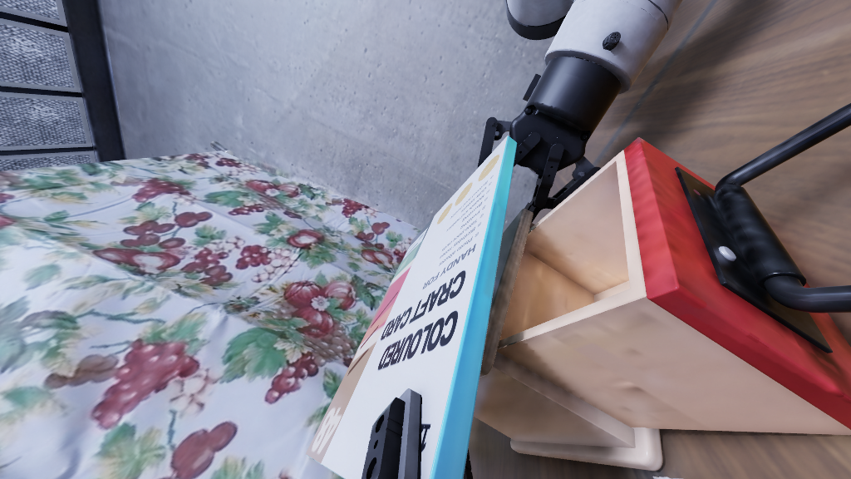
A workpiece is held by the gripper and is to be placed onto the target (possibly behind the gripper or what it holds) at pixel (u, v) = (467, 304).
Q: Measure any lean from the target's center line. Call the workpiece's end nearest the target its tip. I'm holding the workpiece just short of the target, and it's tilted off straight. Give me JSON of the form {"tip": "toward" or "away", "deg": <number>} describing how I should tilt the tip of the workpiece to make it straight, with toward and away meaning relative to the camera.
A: {"tip": "toward", "deg": 15}

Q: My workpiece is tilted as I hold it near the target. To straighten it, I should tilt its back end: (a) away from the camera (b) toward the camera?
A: a

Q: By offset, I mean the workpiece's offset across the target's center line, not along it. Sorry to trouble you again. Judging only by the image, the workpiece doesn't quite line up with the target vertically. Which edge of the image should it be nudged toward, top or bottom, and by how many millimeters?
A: Top, 8 mm

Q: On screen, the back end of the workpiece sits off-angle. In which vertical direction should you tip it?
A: Down

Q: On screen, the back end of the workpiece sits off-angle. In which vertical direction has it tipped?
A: Up

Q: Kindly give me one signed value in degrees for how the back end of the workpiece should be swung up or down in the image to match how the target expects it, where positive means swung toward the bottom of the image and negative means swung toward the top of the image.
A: +3°
